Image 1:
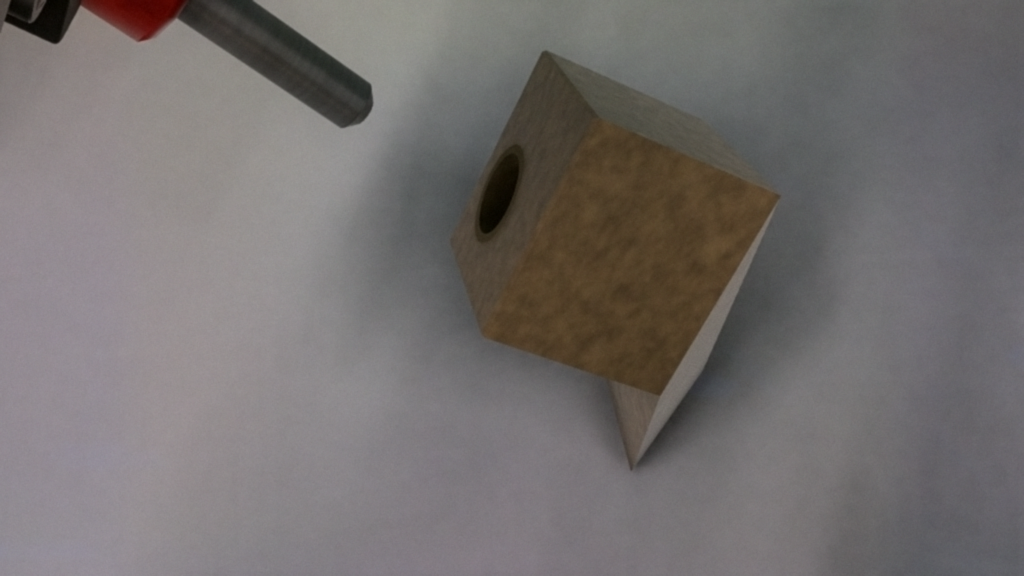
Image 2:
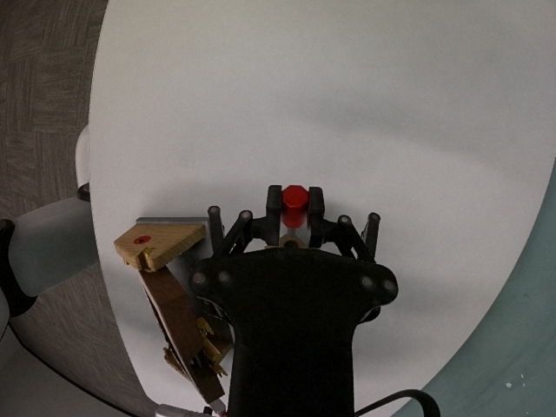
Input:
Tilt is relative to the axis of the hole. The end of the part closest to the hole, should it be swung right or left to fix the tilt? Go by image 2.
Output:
It should be swung right.

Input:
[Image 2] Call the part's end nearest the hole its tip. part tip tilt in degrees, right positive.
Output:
-4

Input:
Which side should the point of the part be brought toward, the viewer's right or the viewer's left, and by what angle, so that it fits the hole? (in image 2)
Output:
The viewer's right, 4°

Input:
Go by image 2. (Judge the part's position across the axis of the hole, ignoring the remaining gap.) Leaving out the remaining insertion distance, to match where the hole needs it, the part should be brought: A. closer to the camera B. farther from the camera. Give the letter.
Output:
B

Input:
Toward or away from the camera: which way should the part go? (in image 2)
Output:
Away from the camera

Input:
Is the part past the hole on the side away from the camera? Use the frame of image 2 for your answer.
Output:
No

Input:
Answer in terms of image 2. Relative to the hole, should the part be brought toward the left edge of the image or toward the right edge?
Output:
It should be brought toward the left edge.

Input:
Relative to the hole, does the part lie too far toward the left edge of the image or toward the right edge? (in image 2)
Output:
It lies too far toward the right edge.

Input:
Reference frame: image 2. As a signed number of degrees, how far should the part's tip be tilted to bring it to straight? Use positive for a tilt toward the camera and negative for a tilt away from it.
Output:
+15°

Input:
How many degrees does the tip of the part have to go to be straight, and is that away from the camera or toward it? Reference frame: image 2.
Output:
15°, toward the camera

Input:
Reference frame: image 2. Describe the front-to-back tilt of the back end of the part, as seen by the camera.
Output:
Leaning toward the camera
